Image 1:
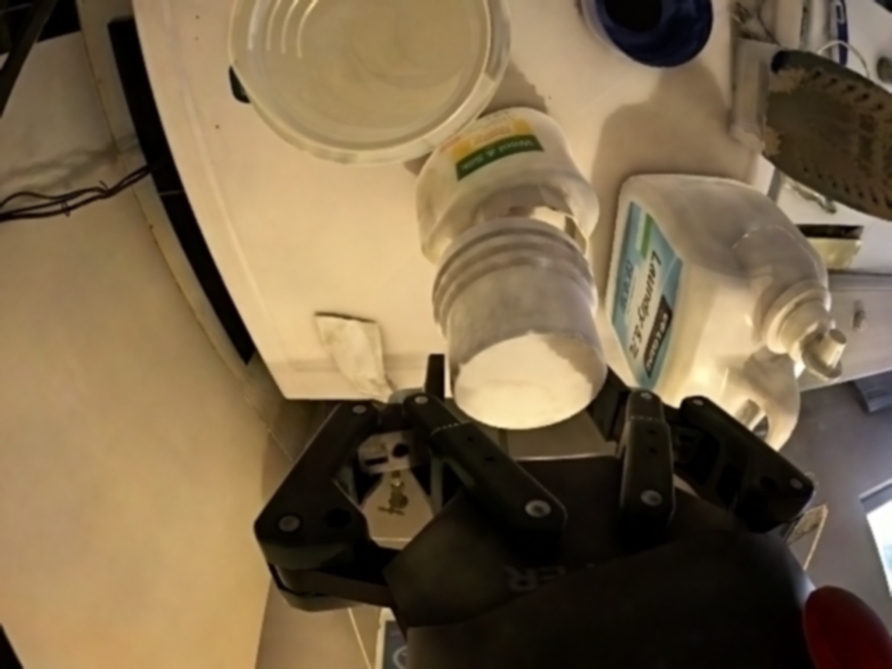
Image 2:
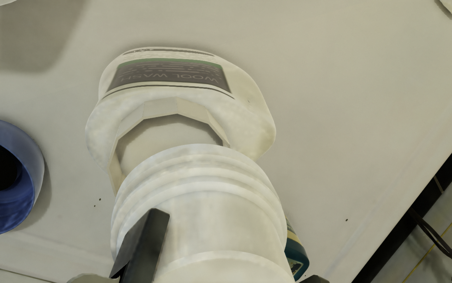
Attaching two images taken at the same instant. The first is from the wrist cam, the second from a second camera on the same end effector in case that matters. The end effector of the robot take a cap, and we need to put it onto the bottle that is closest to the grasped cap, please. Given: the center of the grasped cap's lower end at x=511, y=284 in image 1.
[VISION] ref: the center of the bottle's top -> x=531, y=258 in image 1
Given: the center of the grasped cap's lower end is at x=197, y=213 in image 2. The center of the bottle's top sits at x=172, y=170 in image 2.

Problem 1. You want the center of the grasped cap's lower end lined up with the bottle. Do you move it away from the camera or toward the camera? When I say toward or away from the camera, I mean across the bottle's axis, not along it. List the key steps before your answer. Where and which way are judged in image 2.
Image 2: leading end at x=197, y=213, bottle at x=172, y=170
Image 1: leading end at x=511, y=284, bottle at x=531, y=258
Let g be the gap along the axis, d the offset away from image 2's camera, and s the offset to the right in image 2
s ≈ 10.4 mm
In image 2 it looks 20.1 mm out along the axis: 0.47 g + 0.88 d - 0.05 s = 20.1
In image 1 it looks 9.1 mm out along the axis: 0.57 g - 0.8 d + 0.19 s = 9.1
Solving: g = 25.9 mm, d = 9.6 mm
Answer: toward
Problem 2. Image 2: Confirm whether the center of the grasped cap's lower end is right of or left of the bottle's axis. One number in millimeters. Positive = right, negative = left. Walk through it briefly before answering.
Leading end at x=197, y=213, bottle at x=172, y=170
Gap along the axis ≈ 26.2 mm
Pushed straight on, it lands at x=193, y=184
Its miss has a component of 19.9 px right
Scale that way ≈ 1.92 px/mm
Offset = 19.9 / 1.92 = 10.4 mm
Answer: 10.4
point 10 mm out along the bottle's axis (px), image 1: x=534, y=269
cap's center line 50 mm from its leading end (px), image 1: x=526, y=362
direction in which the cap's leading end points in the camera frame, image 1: [0.01, -0.70, 0.72]
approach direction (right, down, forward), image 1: [0.02, -0.69, 0.72]
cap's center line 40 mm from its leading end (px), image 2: x=205, y=275
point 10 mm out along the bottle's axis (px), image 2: x=172, y=180
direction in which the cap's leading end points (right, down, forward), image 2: [-0.14, -0.39, 0.91]
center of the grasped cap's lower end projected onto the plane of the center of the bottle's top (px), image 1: x=506, y=254
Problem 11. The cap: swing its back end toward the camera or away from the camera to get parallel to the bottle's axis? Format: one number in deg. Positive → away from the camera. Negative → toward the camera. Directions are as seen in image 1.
0
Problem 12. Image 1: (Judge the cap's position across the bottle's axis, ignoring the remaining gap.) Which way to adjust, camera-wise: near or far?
Far.
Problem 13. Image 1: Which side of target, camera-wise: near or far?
Near.
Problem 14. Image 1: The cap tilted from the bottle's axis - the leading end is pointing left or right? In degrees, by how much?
0°
